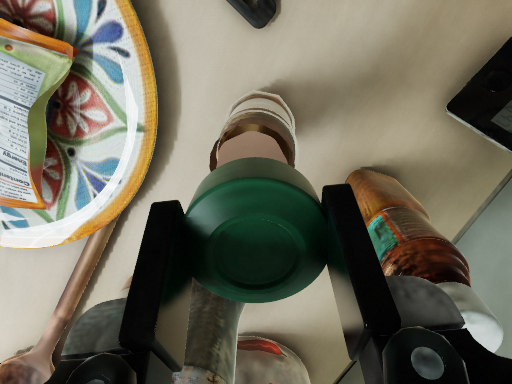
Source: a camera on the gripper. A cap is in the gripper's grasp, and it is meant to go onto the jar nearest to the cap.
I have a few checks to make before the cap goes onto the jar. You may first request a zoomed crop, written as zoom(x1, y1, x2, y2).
zoom(160, 90, 390, 320)
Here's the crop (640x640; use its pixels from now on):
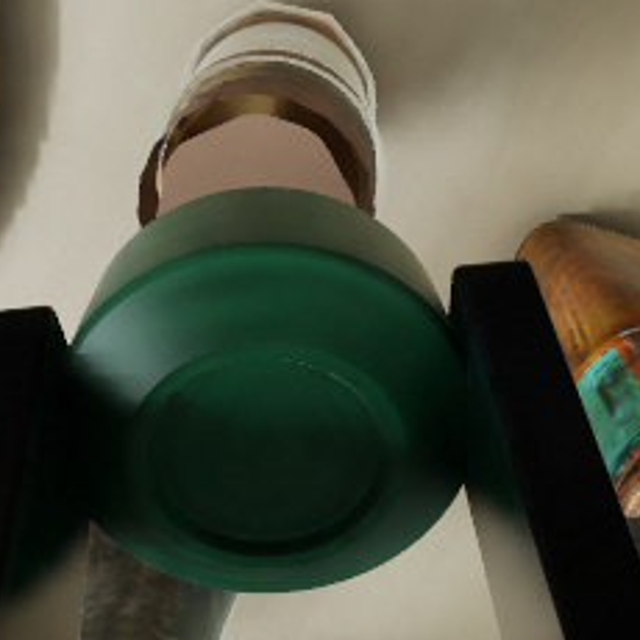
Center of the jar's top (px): (252, 214)
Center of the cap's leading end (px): (265, 353)
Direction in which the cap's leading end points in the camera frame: [0.00, -0.46, 0.89]
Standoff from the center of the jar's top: 36 mm
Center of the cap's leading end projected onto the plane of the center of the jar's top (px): (277, 245)
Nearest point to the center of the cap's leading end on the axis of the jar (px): (232, 313)

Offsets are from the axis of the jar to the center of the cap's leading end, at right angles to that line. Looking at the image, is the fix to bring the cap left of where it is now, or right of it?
The fix is to bring it left.

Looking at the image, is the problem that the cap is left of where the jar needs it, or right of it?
It's right of it.

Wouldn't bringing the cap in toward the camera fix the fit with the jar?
Yes

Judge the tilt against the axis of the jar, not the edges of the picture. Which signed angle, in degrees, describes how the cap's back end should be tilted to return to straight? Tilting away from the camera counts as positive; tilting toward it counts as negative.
-4°

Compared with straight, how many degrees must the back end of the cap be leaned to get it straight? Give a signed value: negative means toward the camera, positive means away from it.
-4°
